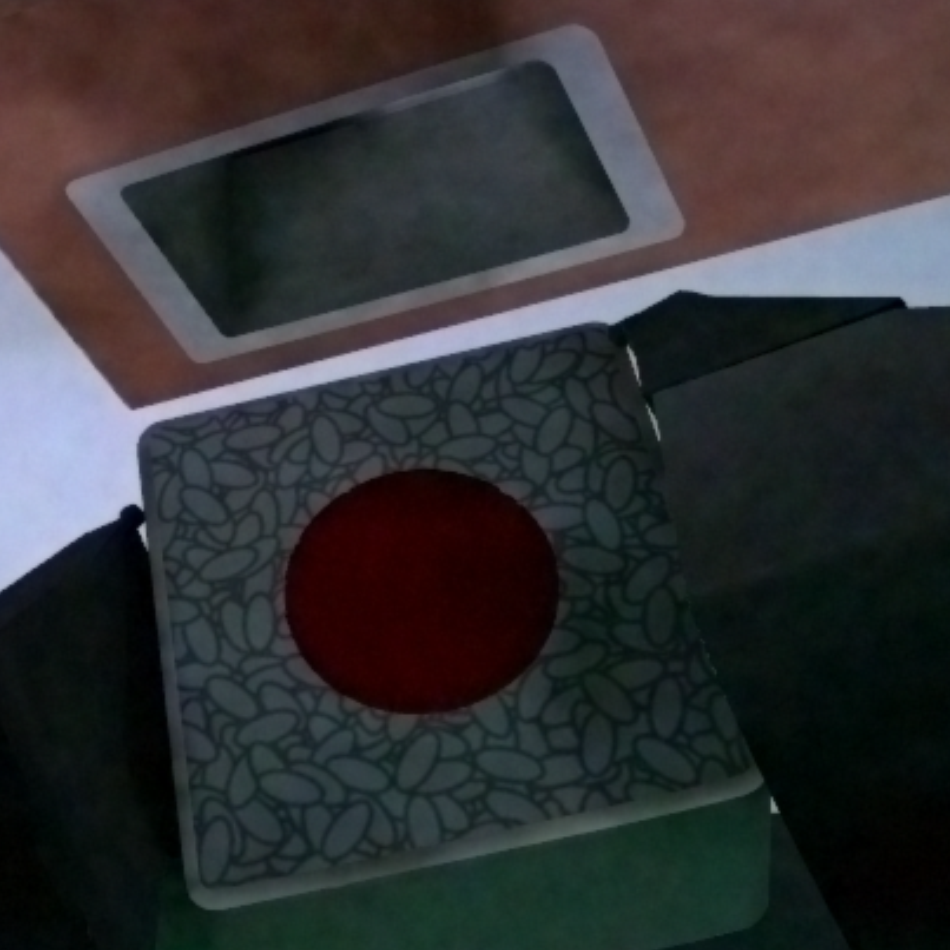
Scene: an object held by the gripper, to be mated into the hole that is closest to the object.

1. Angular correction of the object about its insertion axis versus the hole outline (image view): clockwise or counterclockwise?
counterclockwise
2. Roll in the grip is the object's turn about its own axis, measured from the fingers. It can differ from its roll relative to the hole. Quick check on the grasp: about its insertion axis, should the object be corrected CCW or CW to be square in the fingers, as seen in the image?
CCW
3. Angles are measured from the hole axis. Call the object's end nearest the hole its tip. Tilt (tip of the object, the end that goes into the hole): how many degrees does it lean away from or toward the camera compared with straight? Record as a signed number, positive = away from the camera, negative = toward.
-2°
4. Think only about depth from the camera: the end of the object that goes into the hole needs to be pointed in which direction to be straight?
Away from the camera
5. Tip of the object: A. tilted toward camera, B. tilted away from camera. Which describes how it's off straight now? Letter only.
A
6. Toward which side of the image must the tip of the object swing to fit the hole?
Right
